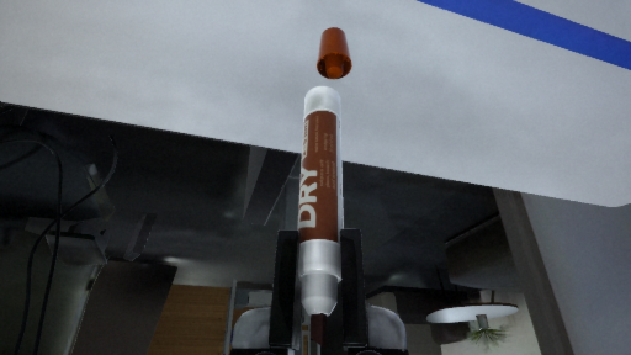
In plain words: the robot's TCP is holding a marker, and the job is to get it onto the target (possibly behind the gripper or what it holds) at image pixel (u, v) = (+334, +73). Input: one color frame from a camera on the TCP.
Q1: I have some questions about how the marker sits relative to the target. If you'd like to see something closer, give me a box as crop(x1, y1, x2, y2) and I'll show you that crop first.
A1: crop(270, 30, 410, 170)
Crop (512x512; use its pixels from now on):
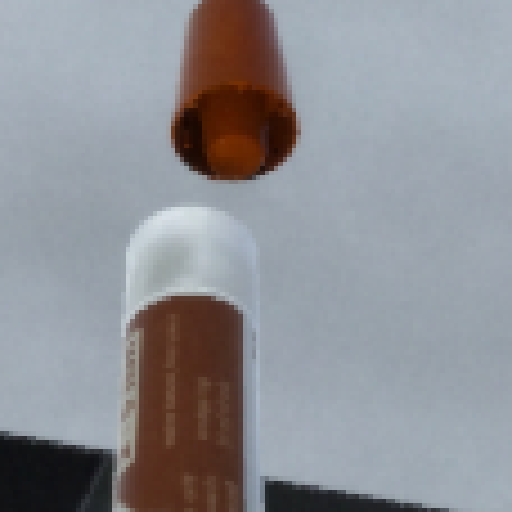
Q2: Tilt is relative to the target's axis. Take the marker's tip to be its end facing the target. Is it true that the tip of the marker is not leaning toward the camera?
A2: Yes
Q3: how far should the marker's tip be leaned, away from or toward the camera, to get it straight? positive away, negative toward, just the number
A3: -6°
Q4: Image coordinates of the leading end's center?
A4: [192, 254]
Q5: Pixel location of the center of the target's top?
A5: [235, 160]
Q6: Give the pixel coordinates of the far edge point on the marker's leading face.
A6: [194, 302]
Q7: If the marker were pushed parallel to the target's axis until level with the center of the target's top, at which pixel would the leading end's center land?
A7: [190, 148]
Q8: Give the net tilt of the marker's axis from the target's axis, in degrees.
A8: 7 degrees
